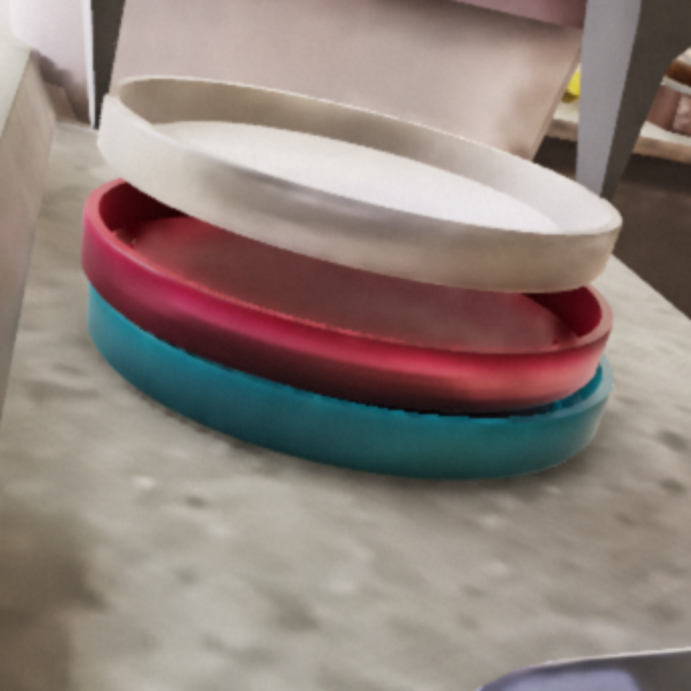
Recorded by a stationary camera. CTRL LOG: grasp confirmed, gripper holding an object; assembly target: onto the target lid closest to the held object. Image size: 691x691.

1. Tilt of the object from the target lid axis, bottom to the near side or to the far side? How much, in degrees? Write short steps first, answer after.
If it were straight, the object would be seen about 77° from end-on
It's seen about 78° from end-on
Its top leans 78 - 77 = 1° to the far side, so its bottom points to the near side
Final answer: 1 deg to the near side
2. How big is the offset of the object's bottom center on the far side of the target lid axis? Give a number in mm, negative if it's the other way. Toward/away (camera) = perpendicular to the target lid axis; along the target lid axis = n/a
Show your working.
Bottom at (356, 202), target lid at (356, 249)
Gap along the axis ≈ 5.4 mm
Pushed straight on, it lands at (349, 234)
Its miss has a component of 12.0 px to the far side
Scale that way ≈ 1.62 px/mm
Offset = 12.0 / 1.62 = 7.4 mm
Final answer: +7.4
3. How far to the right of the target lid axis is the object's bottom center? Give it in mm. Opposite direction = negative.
-1.7
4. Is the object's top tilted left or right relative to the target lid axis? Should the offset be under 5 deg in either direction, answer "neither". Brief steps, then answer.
Bottom at (356, 202)
10 mm back along its center line: (371, 141)
If it were straight, that would be at (370, 140)
The difference has a component of 1.4 px right
At about 6.47 px/mm, that's 1.4 / 6.47 = 0.2 mm
Its top leans asin(0.2 / 10) = 1° that way, so its bottom points left
Final answer: neither
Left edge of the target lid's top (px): (91, 188)
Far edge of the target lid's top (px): (368, 192)
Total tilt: 2 deg
